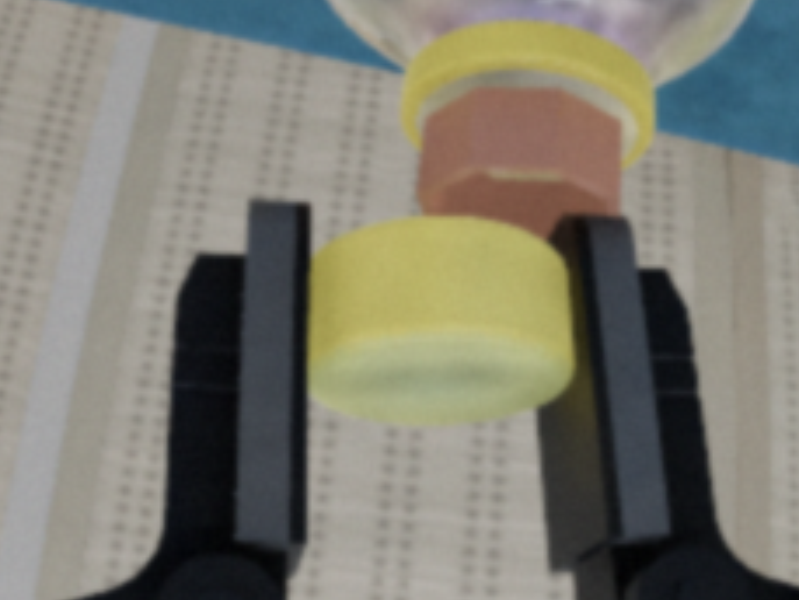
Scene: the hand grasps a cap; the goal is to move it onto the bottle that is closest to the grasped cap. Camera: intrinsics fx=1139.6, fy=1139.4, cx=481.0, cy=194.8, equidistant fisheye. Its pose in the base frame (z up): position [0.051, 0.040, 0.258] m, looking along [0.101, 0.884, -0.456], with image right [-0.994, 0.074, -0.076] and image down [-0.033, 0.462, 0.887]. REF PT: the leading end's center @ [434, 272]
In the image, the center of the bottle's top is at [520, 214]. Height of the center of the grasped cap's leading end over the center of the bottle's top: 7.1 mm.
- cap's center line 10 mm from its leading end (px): [436, 356]
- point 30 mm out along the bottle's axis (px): [502, 476]
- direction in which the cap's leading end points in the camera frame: [-0.04, -0.88, 0.48]
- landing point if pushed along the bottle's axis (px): [440, 215]
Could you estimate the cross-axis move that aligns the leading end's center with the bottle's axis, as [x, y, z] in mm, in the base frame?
[-9.2, -0.8, 0.0]
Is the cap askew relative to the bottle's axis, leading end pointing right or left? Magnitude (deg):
left, 7°
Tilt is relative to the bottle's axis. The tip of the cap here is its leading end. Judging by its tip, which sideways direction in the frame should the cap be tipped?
Right
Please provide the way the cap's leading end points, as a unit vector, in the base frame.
[0.12, 0.02, -0.99]
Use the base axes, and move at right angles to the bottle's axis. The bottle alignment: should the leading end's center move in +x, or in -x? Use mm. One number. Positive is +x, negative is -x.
-9.2
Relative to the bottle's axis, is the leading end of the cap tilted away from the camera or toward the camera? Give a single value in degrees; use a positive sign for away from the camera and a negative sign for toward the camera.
+2
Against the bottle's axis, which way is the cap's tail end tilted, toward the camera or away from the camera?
toward
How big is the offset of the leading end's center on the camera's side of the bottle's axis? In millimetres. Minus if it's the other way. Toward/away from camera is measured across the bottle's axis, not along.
-1.9
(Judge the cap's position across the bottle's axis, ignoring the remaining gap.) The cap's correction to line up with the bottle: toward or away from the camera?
Toward
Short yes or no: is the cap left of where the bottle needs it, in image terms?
Yes
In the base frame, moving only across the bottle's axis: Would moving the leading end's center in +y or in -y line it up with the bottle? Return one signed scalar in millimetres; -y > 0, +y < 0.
+0.8
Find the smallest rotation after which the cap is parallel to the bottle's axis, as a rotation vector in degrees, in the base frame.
[-1, 7, 0]
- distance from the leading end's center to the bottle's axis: 9.3 mm
